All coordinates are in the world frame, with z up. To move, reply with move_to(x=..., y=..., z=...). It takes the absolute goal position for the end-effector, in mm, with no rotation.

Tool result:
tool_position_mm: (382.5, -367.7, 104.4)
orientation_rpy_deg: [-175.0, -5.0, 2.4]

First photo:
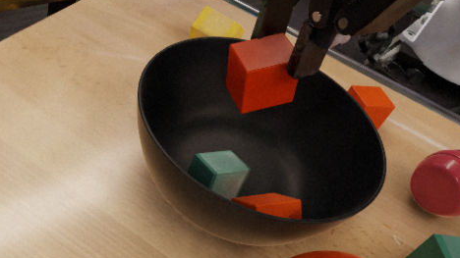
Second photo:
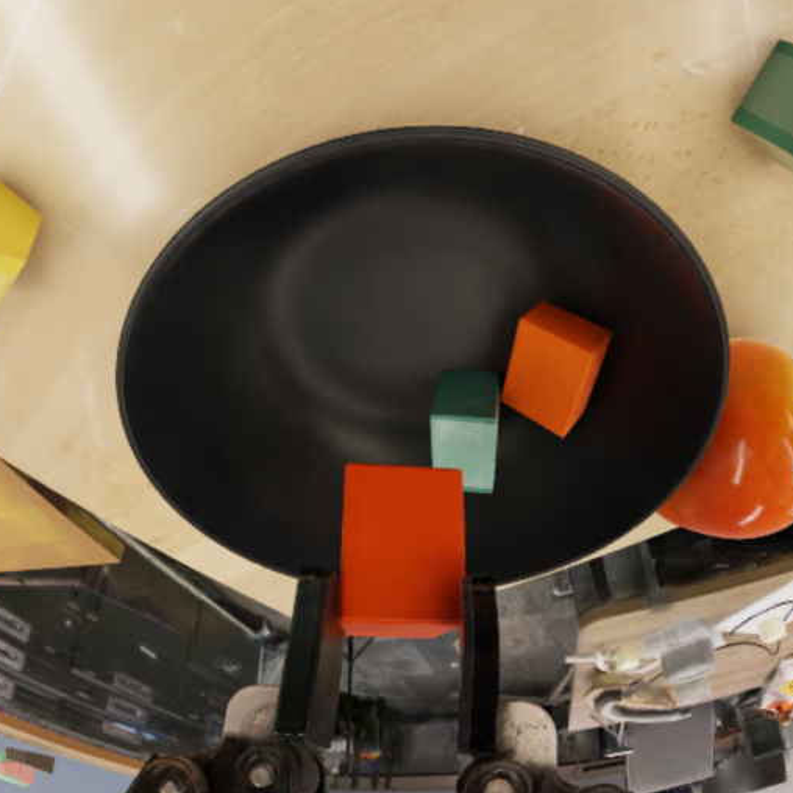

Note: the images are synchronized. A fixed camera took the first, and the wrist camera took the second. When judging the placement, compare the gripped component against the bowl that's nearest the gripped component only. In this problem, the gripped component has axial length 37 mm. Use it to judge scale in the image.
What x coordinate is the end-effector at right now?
382.5
